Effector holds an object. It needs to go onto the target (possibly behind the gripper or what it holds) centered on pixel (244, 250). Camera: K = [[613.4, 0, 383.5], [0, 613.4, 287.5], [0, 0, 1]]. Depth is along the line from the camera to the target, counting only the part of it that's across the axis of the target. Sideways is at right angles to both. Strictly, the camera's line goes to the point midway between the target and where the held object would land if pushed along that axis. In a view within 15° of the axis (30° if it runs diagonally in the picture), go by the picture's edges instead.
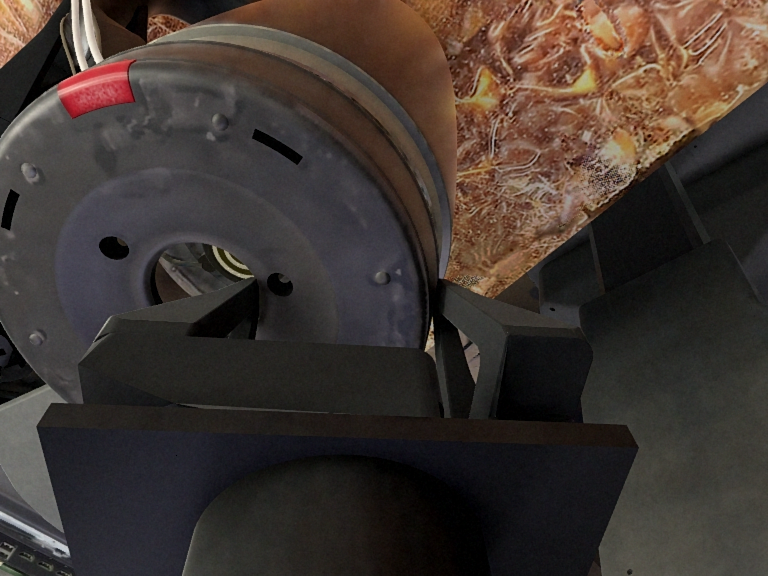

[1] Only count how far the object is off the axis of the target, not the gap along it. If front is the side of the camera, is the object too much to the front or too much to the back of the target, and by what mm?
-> Too much to the back, 3 mm.
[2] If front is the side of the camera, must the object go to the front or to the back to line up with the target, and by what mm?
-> To the front, 3 mm.
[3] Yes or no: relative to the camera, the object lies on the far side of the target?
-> Yes
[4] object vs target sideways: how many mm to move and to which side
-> 2 mm, right
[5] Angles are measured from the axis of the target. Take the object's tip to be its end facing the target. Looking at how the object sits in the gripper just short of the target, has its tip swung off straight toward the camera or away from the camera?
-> Its tip has swung 6° away from the camera.
